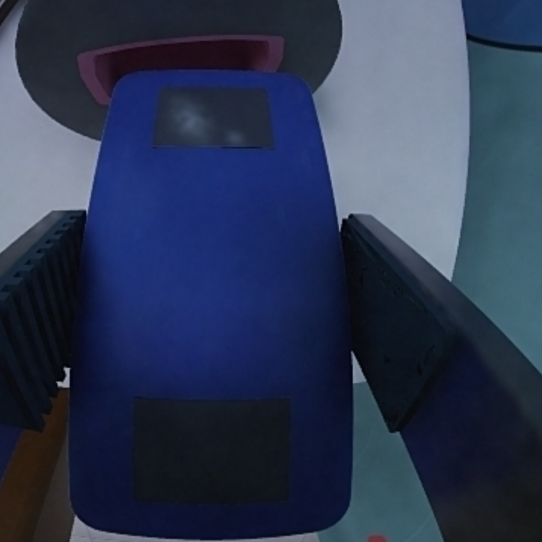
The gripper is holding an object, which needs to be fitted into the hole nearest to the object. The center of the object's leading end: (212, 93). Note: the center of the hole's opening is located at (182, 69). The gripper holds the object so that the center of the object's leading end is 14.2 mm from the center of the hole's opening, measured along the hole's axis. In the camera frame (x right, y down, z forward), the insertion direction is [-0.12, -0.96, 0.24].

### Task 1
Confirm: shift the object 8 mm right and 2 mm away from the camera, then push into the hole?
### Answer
No. That move goes the wrong way. Swing the object's rear end 7 degrees right and 8 degrees away from the camera, pivoting on its leading end. Shift the object 8 mm left and 2 mm away from the camera. Then push it straight in.
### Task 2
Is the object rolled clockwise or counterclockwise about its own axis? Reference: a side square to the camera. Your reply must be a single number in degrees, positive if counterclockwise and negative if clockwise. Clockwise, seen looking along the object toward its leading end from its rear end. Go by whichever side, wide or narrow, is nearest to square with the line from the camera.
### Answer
-1
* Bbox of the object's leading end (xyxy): [129, 66, 294, 118]
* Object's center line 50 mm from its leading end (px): (212, 247)
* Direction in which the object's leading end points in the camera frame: [0.01, -0.93, 0.36]
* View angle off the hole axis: 46 degrees
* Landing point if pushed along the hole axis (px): (206, 61)
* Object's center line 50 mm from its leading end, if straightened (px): (238, 253)
